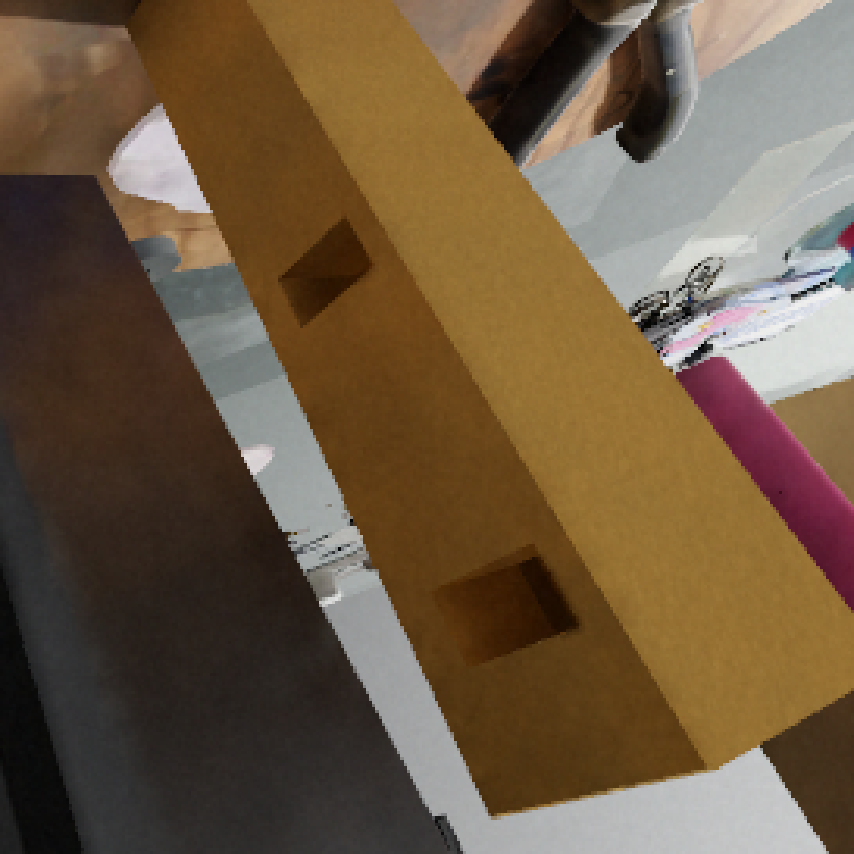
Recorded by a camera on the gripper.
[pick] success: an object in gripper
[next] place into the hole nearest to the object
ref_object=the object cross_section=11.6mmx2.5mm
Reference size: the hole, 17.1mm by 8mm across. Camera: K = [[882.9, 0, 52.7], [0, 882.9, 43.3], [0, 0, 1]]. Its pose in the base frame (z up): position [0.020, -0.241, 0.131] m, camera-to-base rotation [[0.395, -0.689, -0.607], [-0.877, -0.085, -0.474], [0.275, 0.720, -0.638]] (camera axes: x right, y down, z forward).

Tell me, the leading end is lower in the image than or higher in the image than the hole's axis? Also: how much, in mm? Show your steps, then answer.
Leading end at (167, 263), hole at (322, 273)
Gap along the axis ≈ 26.5 mm
Pushed straight in, it lands at (318, 257)
Its miss has a component of 15.8 px up in the image
Scale that way ≈ 7.25 px/mm
Offset = 15.8 / 7.25 = 2.2 mm
Answer: Higher, 2.2 mm
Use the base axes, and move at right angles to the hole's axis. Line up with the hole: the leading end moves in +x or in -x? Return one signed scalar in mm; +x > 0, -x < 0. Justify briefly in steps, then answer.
Move down in the image ≈ 2.2 mm, along [-0.49, 0.00, 0.87]
Move away from the camera ≈ -0.6 mm, along [-0.87, 0.00, -0.49]
x: 2.2 × -0.49 + -0.6 × -0.87 = -0.6 mm
Answer: -0.6
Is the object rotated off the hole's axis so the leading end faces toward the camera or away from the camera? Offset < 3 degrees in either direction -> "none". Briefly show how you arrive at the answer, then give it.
If it were straight, the object would be seen about 54° from end-on
It's seen about 45° from end-on
Its tail end leans 54 - 45 = 9° toward the camera, so its leading end points away from the camera
Answer: Away
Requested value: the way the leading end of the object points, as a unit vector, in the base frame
[-0.12, -0.99, -0.10]
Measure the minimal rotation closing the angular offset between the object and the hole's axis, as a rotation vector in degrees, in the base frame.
[-6, 0, 7]
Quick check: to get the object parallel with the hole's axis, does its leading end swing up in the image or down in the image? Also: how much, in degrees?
Down, 2 degrees
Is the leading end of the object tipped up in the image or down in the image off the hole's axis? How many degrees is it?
Up, 2 degrees
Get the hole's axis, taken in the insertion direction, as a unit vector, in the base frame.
[0.00, -1.00, 0.00]
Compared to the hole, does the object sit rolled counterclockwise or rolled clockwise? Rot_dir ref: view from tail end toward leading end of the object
Clockwise
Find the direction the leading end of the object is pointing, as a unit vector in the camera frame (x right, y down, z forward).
[0.79, 0.10, 0.60]
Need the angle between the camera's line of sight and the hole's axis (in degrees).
45 degrees
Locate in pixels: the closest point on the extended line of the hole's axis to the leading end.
(171, 280)
